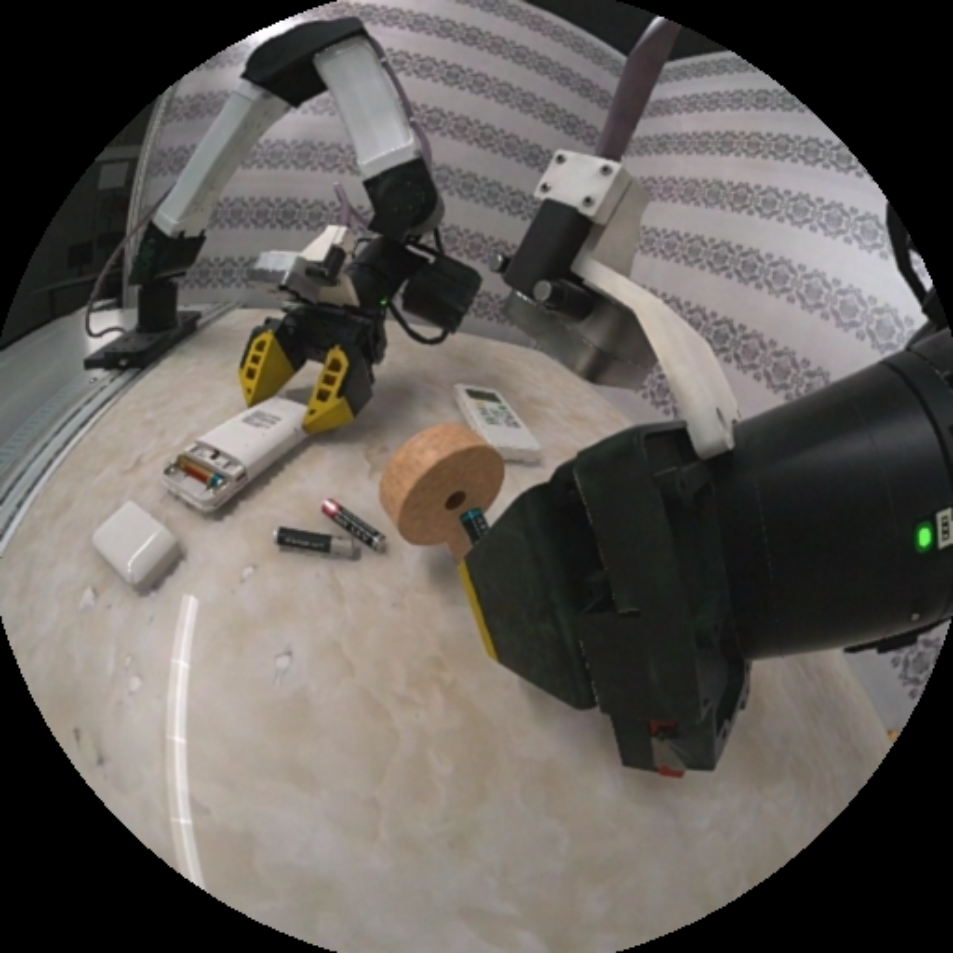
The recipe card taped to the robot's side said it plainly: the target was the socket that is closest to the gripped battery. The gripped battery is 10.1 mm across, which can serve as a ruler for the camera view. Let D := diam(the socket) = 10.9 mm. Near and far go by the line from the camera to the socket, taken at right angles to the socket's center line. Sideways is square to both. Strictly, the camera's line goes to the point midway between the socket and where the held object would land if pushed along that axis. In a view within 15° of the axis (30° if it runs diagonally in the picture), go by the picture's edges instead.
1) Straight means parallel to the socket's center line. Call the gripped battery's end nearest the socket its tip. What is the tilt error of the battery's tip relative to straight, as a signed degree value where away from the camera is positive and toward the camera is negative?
-19.2°
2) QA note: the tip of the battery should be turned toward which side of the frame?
Left
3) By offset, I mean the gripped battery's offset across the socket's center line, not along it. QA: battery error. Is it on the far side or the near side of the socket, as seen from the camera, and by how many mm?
Far side, 2.5 mm
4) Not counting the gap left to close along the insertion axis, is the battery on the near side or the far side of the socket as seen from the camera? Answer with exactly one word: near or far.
far
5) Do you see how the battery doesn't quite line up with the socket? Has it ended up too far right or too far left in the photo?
It's ended up too far right.
